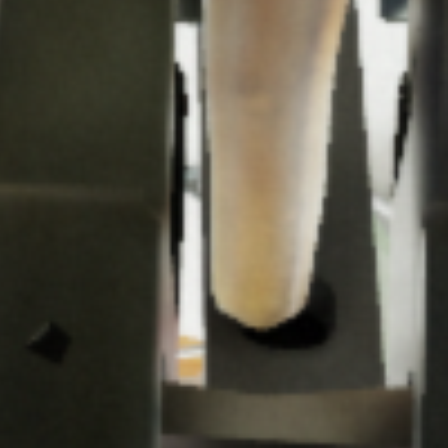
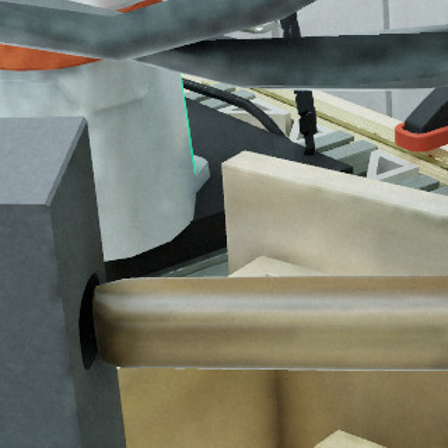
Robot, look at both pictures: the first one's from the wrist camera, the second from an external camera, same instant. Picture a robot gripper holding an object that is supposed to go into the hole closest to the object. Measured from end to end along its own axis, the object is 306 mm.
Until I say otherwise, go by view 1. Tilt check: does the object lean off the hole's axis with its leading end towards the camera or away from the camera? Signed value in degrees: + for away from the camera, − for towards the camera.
1.3
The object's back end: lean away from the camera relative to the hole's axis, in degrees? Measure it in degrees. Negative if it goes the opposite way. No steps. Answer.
-1.3
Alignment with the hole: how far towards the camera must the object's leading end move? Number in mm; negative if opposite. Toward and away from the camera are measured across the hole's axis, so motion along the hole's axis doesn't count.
2.6
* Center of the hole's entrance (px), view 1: (286, 309)
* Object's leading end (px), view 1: (260, 291)
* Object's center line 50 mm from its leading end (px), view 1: (268, 175)
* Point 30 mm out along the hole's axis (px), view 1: (294, 242)
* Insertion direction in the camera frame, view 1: [0.02, 0.50, 0.86]
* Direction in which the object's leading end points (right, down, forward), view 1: [0.03, 0.48, 0.87]
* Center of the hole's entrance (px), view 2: (91, 320)
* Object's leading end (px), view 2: (99, 323)
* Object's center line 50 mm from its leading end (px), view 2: (409, 324)
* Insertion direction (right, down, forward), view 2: [-0.95, 0.02, 0.32]
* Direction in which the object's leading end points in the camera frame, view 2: [-0.95, 0.04, 0.32]
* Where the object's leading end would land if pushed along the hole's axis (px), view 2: (97, 323)
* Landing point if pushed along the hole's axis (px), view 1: (260, 292)
